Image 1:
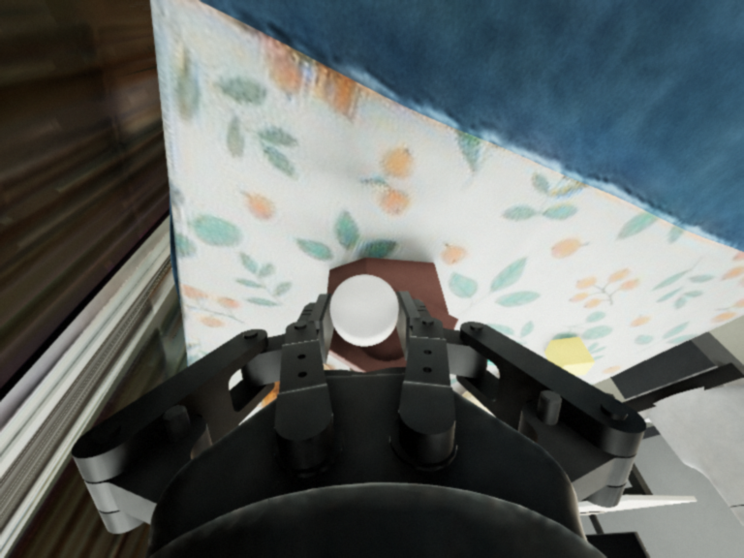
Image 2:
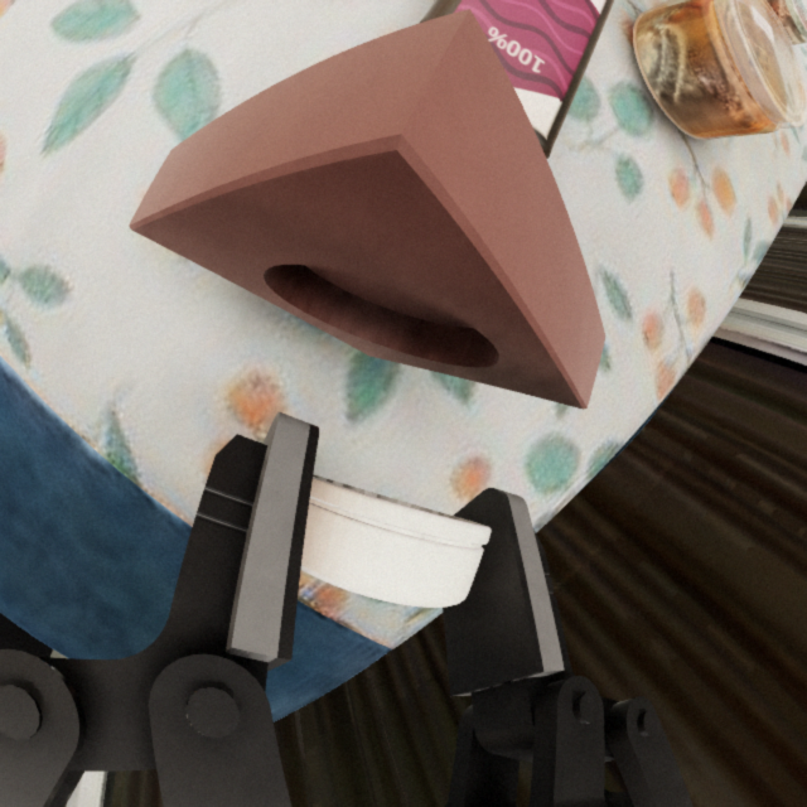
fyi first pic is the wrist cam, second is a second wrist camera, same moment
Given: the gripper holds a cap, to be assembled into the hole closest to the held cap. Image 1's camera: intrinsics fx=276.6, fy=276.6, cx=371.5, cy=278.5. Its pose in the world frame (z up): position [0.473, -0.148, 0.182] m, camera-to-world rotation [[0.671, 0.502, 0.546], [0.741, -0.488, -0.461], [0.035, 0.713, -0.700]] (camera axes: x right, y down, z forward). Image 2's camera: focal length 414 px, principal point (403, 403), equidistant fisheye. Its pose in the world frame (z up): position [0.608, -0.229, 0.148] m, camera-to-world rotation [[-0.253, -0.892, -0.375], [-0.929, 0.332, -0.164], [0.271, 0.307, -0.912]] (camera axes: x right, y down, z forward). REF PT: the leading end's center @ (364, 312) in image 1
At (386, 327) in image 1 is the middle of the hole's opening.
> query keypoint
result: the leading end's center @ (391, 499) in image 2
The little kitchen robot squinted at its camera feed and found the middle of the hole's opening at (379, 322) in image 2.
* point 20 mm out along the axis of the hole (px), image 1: (387, 316)
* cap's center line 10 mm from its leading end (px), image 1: (364, 308)
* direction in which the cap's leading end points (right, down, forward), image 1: [0.00, 0.35, 0.94]
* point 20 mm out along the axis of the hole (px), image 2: (339, 431)
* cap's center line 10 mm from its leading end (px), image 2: (375, 551)
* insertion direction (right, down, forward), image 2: [0.33, -0.94, 0.06]
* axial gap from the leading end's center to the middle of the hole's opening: 28.8 mm
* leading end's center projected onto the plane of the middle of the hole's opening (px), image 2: (443, 350)
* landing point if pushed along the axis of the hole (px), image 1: (366, 329)

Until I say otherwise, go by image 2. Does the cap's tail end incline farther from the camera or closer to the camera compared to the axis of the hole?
closer

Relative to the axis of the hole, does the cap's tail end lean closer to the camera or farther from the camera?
closer

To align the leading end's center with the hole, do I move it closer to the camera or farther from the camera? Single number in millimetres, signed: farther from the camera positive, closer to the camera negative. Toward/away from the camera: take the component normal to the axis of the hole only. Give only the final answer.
-3.8

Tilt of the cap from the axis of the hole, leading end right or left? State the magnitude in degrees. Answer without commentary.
left, 2°
